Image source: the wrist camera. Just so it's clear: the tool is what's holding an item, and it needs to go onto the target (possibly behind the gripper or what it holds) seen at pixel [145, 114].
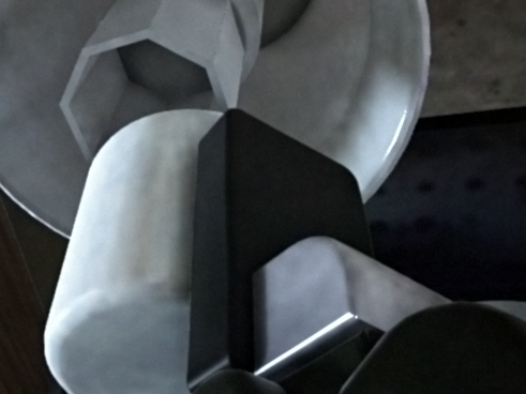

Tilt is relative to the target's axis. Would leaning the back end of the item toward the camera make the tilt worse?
No

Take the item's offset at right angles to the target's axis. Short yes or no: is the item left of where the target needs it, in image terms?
No

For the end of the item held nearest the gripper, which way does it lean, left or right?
right

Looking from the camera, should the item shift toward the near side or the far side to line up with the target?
Near side

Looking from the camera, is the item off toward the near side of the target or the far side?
Far side
